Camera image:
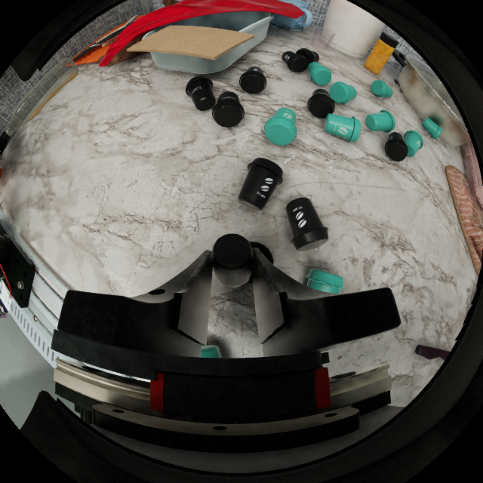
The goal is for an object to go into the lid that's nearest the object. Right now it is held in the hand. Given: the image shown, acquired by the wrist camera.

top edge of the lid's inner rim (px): x=252, y=243

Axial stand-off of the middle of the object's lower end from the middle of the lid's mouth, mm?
Hard to tell when looking along the axis: roughly 3 to 21 mm. A look from the side would settle it.
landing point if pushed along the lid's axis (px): x=233, y=270
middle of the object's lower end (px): x=233, y=269
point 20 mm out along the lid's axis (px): x=255, y=260

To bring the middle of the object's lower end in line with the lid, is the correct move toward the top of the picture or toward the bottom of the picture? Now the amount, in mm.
up, 7 mm

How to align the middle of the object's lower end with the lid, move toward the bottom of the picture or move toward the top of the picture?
up

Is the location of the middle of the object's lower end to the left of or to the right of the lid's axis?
left

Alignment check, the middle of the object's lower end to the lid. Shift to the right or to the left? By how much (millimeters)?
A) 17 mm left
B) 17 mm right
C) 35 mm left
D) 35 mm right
B
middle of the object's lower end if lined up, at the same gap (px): x=254, y=261
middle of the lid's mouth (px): x=253, y=262
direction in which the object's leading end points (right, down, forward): [-0.02, 0.44, 0.90]
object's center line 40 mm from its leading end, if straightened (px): x=233, y=267

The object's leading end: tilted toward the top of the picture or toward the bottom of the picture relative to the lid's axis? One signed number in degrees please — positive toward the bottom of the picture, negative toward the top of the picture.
+16
